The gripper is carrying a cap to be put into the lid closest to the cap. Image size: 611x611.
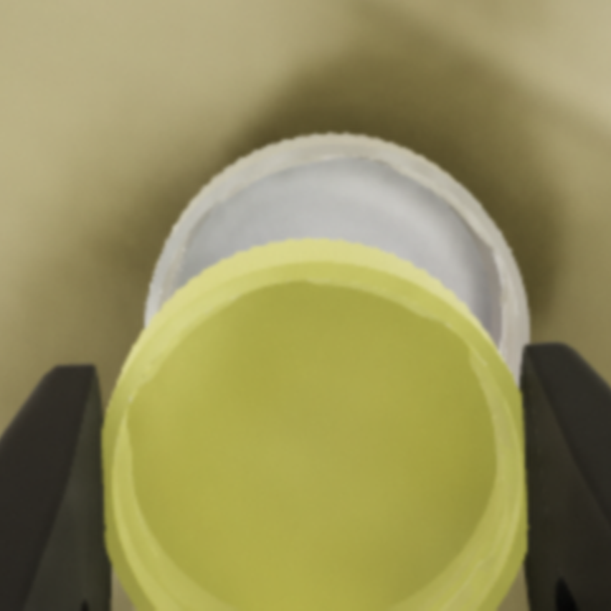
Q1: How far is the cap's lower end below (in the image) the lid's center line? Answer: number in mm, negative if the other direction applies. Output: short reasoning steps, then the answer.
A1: Leading end at (313, 434), lid at (337, 336)
Gap along the axis ≈ 47.8 mm
Pushed straight in, it lands at (297, 294)
Its miss has a component of 41.9 px toward the top of the picture
Scale that way ≈ 9.64 px/mm
Offset = 41.9 / 9.64 = 4.3 mm
Final answer: -4.3
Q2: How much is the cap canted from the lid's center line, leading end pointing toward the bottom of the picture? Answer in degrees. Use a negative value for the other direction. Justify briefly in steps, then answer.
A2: Leading end at (313, 434)
10 mm back along its center line: (317, 478)
If it were straight, that would be at (318, 479)
The difference has a component of 0.9 px toward the top of the picture
At about 14.67 px/mm, that's 0.9 / 14.67 = 0.1 mm
Its tail end leans asin(0.1 / 10) = 1° that way, so its leading end points toward the bottom of the picture
Final answer: 1
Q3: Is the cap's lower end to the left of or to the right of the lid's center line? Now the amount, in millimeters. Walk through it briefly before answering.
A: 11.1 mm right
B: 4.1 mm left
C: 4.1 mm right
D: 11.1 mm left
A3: Leading end at (313, 434), lid at (337, 336)
Gap along the axis ≈ 47.8 mm
Pushed straight in, it lands at (297, 294)
Its miss has a component of 39.8 px to the left
Scale that way ≈ 9.71 px/mm
Offset = 39.8 / 9.71 = 4.1 mm
Final answer: B
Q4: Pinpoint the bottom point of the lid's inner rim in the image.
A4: (337, 518)
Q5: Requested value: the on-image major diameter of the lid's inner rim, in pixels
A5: 366
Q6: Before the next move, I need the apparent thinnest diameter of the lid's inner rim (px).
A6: 359
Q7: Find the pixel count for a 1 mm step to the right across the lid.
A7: 9.7
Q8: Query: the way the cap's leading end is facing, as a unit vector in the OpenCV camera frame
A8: [-0.01, -0.03, 1.00]
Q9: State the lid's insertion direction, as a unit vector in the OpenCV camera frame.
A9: [-0.02, -0.04, 1.00]
